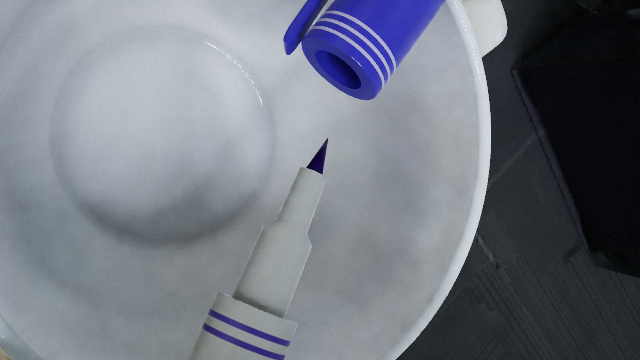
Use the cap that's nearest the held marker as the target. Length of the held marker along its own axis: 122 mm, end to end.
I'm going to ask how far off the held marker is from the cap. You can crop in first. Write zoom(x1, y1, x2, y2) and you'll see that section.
zoom(190, 0, 500, 310)
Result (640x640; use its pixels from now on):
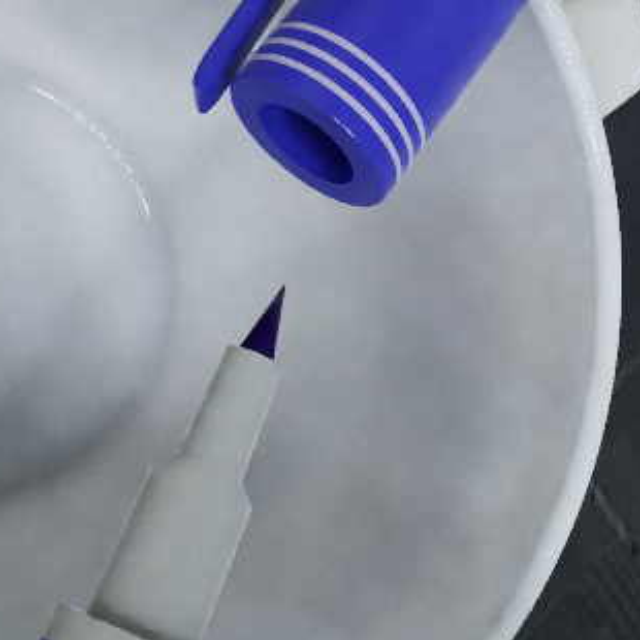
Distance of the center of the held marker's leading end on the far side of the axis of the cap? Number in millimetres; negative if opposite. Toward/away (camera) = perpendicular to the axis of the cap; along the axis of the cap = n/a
2
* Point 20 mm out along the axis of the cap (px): [177, 308]
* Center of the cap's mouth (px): [305, 144]
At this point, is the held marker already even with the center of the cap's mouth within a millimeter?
No
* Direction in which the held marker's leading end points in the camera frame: [0.37, -0.91, 0.20]
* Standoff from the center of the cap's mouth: 11 mm
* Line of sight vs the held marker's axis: 74 degrees
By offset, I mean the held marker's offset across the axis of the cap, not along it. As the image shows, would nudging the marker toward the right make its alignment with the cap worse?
Yes
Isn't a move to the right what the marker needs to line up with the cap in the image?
No
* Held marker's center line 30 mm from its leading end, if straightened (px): [88, 540]
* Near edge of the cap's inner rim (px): [317, 125]
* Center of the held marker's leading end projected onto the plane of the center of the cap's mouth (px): [355, 191]
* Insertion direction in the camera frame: [0.59, -0.78, 0.21]
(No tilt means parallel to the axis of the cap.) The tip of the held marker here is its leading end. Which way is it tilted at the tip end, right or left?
left
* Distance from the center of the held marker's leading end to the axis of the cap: 7 mm
